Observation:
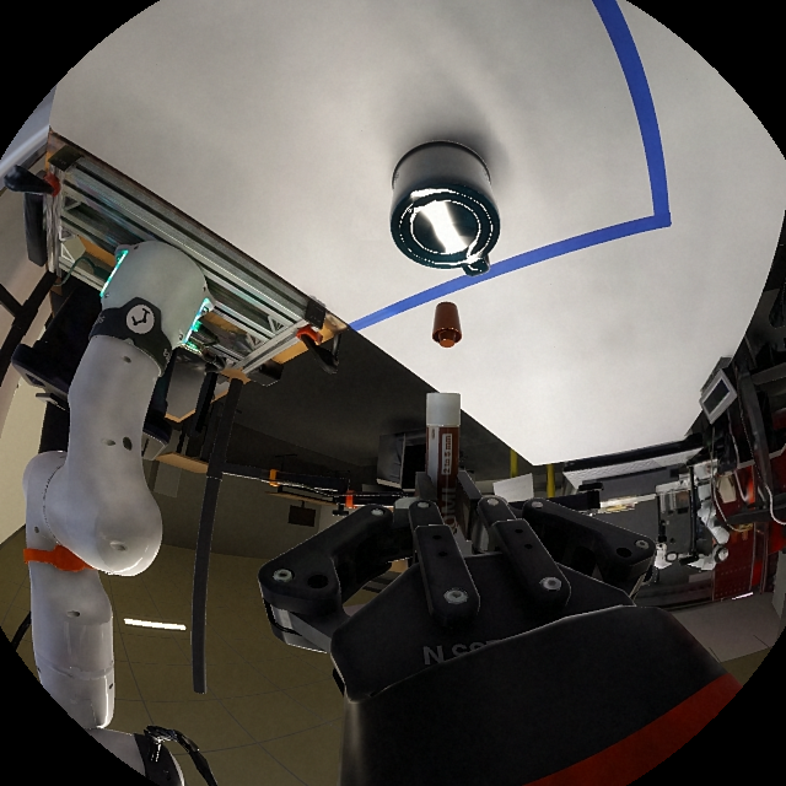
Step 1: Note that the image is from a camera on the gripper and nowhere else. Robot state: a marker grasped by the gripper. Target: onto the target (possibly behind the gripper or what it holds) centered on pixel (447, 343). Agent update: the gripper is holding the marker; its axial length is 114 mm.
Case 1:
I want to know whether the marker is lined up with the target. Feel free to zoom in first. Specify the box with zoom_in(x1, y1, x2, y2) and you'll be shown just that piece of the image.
zoom_in(380, 290, 540, 450)
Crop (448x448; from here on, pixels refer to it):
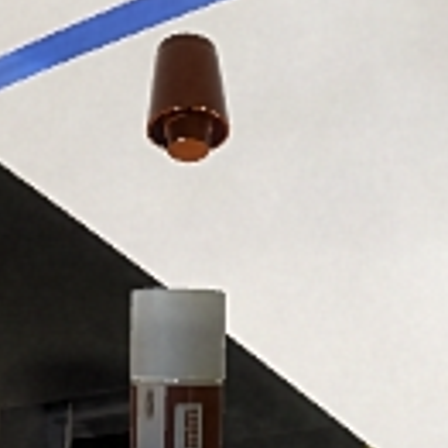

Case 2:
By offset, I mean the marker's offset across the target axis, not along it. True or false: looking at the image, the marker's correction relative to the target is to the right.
True

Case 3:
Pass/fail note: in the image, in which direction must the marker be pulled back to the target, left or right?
Right

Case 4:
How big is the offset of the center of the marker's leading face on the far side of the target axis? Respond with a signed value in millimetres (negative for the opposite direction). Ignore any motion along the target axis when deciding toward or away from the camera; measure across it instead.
-8.9

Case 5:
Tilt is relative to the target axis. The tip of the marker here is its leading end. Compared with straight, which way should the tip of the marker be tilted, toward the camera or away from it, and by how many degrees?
Away from the camera, 21°
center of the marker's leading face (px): [178, 291]
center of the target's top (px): [188, 151]
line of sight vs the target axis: 56 degrees
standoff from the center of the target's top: 37.6 mm
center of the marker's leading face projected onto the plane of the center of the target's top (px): [178, 127]
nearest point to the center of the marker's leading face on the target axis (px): [189, 310]
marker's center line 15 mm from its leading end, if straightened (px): [177, 366]
